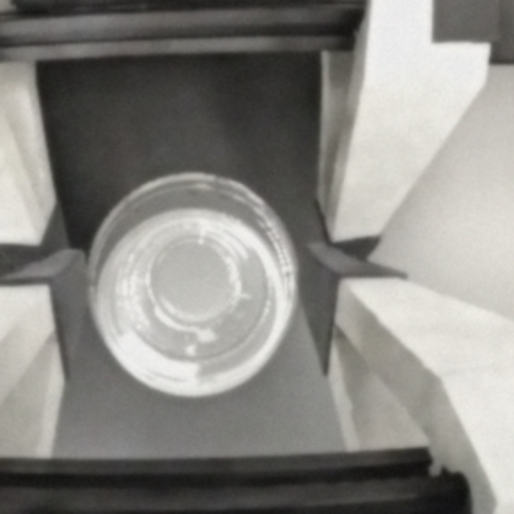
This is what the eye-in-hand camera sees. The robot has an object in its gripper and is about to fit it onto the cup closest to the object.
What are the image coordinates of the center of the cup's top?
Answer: (192, 305)
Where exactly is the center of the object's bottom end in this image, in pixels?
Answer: (192, 283)
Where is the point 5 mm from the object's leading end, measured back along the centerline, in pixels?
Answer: (192, 286)
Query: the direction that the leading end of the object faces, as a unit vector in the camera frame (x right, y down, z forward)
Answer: [-0.04, -0.05, 1.00]
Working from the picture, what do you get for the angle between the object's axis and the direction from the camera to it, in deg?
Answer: 8
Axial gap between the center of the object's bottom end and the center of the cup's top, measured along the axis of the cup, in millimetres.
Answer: Can't tell exactly from nearly end-on: about 0 to 9 mm. A side view would settle it.
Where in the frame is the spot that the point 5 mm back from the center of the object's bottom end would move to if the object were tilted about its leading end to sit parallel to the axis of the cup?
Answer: (192, 287)
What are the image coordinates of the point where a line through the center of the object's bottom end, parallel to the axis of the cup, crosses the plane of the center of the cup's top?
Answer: (193, 280)
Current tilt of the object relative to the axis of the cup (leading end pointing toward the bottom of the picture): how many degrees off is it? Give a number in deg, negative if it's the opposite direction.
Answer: +3
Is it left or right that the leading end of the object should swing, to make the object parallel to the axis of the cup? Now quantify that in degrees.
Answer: 1° right
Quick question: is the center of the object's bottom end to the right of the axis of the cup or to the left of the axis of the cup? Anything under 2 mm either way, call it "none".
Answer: none
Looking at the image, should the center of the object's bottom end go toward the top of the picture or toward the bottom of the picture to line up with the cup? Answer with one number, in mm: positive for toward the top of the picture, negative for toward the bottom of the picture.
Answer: -5.9
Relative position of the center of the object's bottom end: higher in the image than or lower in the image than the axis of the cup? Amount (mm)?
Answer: 5.9 mm higher
